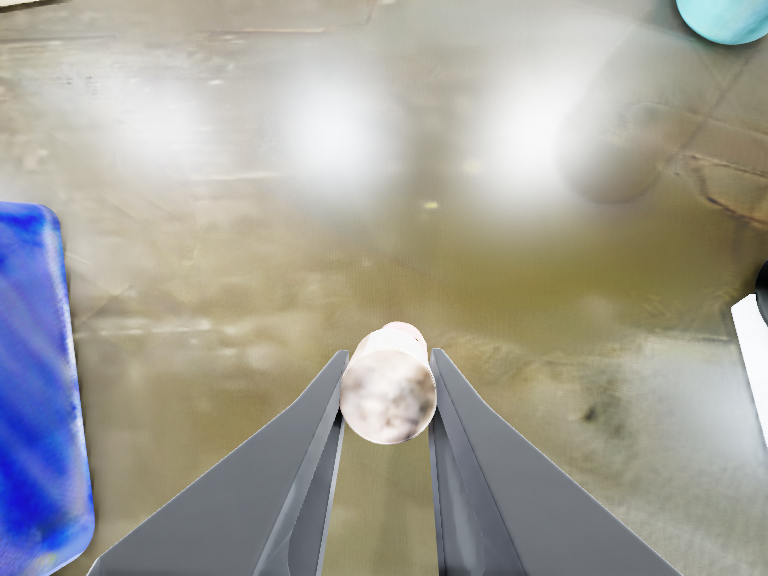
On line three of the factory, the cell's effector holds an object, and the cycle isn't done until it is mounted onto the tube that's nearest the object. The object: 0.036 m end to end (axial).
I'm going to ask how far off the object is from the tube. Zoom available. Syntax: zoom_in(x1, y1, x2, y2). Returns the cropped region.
zoom_in(340, 290, 480, 430)
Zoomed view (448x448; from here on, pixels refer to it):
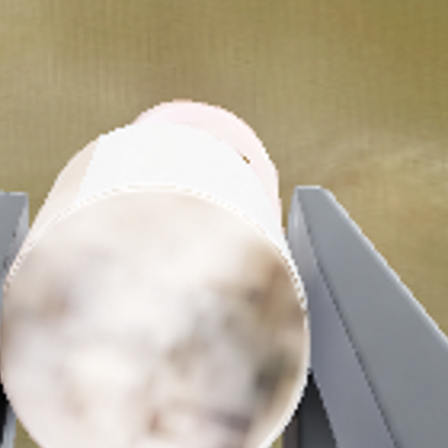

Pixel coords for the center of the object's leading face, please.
[158, 237]

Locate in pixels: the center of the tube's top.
[200, 207]

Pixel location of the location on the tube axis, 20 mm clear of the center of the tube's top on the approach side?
[209, 225]

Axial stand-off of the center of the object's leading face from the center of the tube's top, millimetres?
Unclear when looking along the axis: roughly 1 to 17 mm. A look from the side would settle it.

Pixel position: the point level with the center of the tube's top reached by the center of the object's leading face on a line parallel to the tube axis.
[157, 224]

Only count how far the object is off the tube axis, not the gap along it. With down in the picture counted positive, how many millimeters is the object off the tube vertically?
2.1 mm

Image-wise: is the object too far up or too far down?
Too far down

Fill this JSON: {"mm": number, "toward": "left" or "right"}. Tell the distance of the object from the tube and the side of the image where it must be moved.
{"mm": 5.3, "toward": "right"}

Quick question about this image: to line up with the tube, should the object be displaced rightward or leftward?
It should be displaced rightward.

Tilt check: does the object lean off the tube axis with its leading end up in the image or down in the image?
up

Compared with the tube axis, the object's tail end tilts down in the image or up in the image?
down

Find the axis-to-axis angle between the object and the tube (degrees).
7 degrees
